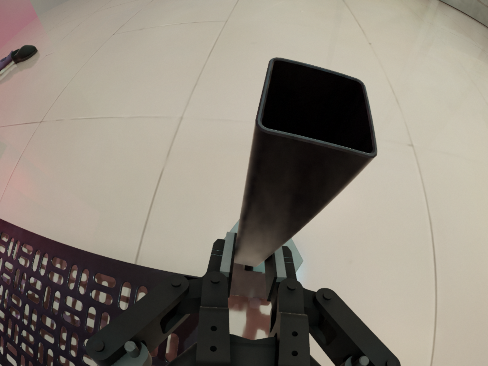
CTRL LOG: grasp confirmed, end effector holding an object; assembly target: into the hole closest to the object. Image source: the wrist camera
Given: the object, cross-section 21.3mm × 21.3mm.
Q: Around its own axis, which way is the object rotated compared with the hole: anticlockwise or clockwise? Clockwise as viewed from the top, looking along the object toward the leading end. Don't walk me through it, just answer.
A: Clockwise
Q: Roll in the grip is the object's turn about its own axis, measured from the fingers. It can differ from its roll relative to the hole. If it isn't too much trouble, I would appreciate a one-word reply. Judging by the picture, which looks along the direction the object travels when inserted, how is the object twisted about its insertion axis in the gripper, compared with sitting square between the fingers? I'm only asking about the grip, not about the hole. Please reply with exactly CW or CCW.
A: CW
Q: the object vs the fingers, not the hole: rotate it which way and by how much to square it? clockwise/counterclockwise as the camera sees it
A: counterclockwise, 6°
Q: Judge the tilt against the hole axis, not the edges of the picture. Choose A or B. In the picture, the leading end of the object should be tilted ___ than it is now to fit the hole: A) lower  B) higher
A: A
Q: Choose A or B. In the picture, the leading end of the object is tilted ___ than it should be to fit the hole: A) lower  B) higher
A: B
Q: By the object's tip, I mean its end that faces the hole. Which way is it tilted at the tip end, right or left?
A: left
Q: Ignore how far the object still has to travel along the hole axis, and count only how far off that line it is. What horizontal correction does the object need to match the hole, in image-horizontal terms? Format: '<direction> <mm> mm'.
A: right 8.9 mm
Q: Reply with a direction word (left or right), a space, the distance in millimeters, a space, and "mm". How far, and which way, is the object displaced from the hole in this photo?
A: left 8.9 mm
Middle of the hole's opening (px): (257, 257)
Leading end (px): (247, 252)
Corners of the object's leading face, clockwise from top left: (237, 238), (262, 243), (257, 267), (232, 262)
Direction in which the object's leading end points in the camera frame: [-0.07, 0.43, 0.90]
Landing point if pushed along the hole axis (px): (248, 257)
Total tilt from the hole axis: 7°
